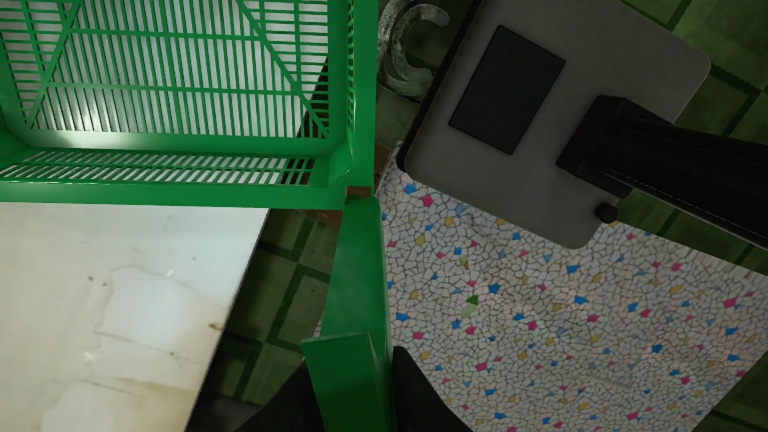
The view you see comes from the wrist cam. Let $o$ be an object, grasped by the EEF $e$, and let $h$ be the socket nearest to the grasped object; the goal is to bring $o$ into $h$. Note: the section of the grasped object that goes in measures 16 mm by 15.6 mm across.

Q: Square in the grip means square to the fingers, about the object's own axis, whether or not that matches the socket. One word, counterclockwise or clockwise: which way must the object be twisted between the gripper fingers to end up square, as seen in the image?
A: clockwise
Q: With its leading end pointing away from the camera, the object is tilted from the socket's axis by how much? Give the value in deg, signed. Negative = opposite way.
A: 0
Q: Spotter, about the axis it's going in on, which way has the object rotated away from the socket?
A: Counterclockwise
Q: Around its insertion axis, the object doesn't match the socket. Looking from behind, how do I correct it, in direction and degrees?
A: Clockwise by 11°
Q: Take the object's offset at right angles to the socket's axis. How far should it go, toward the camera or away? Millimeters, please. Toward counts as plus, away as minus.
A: +5.0 mm
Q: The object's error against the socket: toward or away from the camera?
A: Away
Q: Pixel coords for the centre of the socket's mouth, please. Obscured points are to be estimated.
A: [358, 199]
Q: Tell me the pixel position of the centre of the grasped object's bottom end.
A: [364, 210]
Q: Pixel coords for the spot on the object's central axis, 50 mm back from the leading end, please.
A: [363, 247]
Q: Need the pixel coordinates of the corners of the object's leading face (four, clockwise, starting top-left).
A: [349, 200], [375, 196], [380, 220], [354, 224]
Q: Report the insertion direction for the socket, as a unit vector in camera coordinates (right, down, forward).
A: [-0.03, -0.36, 0.93]
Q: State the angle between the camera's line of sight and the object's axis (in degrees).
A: 20°
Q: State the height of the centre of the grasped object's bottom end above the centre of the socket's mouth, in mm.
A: 4.8 mm
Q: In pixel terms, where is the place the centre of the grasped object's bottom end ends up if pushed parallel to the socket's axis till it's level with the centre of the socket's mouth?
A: [365, 207]
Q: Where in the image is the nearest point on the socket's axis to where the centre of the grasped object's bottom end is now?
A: [357, 202]
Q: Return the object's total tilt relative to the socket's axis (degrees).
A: 0°
